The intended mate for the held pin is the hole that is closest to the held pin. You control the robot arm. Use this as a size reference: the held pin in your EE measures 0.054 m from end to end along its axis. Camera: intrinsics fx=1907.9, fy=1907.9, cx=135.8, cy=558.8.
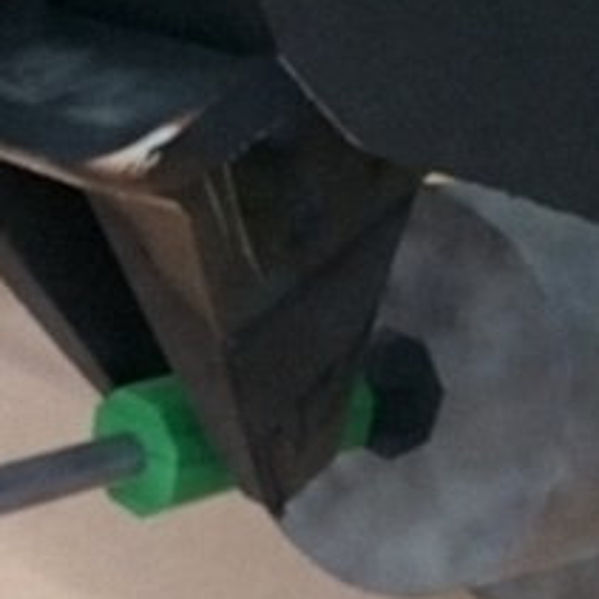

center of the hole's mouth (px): (387, 393)
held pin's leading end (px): (329, 400)
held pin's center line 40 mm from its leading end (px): (62, 473)
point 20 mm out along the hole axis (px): (278, 406)
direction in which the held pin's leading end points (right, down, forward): [0.73, -0.24, 0.64]
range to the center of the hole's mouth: 22.2 cm
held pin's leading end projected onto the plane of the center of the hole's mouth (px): (361, 396)

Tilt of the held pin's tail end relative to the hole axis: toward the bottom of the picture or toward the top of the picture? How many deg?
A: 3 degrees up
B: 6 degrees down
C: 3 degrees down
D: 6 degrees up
B

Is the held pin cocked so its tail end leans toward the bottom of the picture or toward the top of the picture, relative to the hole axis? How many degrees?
down, 6 degrees

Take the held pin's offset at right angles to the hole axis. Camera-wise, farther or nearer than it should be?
Farther

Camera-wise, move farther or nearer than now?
Nearer

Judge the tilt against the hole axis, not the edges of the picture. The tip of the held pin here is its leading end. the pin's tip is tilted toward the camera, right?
yes

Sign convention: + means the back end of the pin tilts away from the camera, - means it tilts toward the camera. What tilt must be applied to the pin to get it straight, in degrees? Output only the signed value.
-6
